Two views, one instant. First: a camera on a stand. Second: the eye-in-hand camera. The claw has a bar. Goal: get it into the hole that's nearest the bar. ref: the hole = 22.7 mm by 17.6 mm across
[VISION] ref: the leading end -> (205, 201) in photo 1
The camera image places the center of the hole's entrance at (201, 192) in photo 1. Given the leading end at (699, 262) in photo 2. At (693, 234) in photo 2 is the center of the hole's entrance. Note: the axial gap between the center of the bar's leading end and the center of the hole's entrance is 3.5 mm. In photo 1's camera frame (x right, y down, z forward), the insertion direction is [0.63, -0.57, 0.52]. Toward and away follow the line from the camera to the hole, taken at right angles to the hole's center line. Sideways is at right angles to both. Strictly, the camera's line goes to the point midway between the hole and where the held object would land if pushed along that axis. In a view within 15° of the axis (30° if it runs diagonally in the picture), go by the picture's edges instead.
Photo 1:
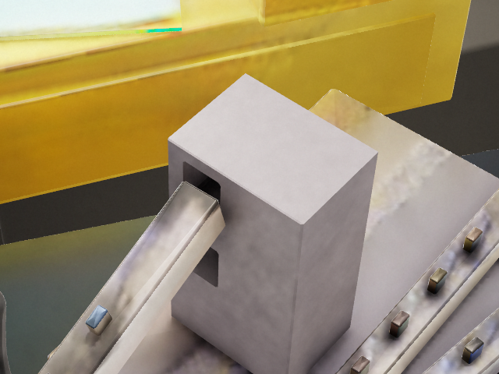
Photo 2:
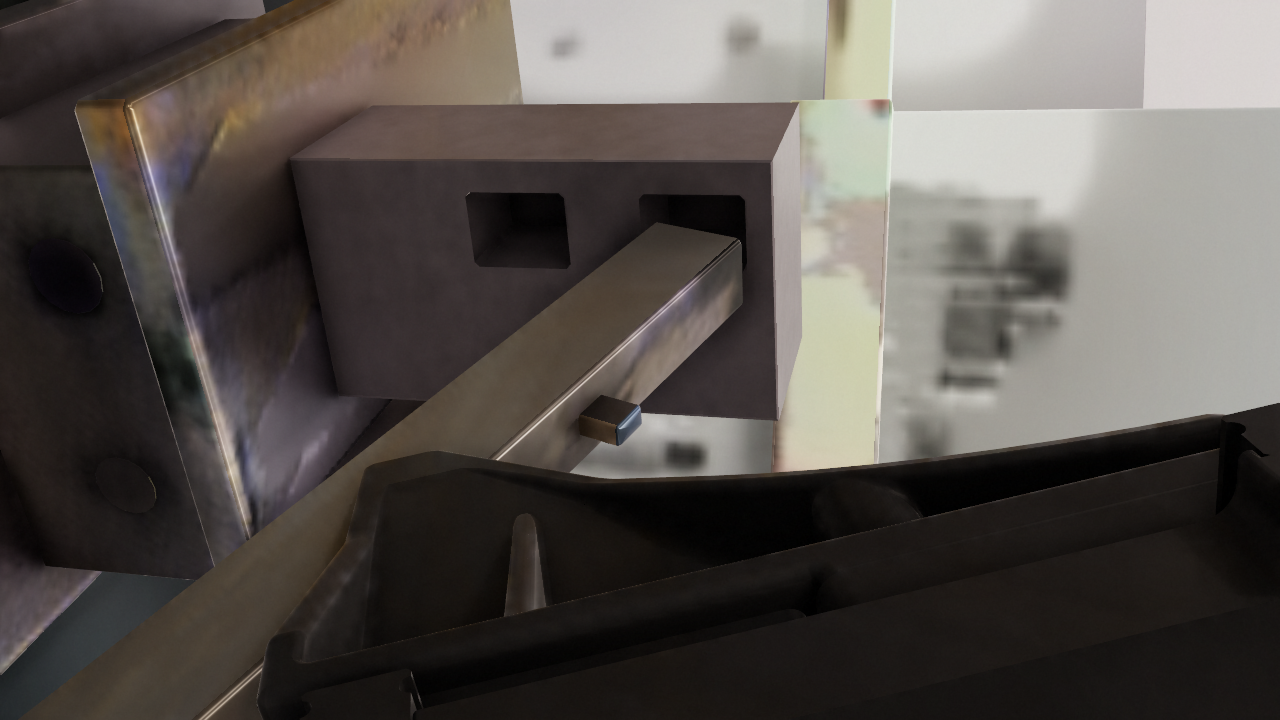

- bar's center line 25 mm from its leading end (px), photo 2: (639, 314)
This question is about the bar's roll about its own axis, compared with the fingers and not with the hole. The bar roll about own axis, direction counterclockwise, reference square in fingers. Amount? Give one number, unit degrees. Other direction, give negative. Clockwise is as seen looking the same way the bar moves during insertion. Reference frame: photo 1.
-7.3
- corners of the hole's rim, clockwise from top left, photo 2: (638, 194), (744, 195), (747, 273), (644, 271)
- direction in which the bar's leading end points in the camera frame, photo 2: [0.51, -0.47, 0.72]
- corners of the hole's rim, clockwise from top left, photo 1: (182, 159), (220, 184), (219, 224), (183, 200)
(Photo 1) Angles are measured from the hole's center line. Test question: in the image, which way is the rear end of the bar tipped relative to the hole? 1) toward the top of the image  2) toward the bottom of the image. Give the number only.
2
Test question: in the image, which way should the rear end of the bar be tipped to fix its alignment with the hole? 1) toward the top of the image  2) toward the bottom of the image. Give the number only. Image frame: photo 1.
1
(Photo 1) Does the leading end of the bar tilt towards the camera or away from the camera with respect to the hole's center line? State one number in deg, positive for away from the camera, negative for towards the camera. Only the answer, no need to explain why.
-13.7
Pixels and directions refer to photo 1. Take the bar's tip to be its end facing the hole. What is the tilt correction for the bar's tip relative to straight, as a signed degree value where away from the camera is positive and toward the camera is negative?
+13.7°
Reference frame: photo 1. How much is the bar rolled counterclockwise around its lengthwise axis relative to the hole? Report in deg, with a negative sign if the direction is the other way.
-2.5
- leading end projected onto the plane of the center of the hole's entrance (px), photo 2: (702, 256)
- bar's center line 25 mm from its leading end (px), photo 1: (165, 256)
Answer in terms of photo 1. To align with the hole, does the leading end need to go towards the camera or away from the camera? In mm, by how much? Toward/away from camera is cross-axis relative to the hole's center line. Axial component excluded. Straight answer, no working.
away, 4 mm
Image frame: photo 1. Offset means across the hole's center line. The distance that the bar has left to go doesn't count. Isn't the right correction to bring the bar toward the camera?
No
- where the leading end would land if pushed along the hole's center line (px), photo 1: (212, 196)
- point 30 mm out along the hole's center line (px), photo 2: (662, 291)
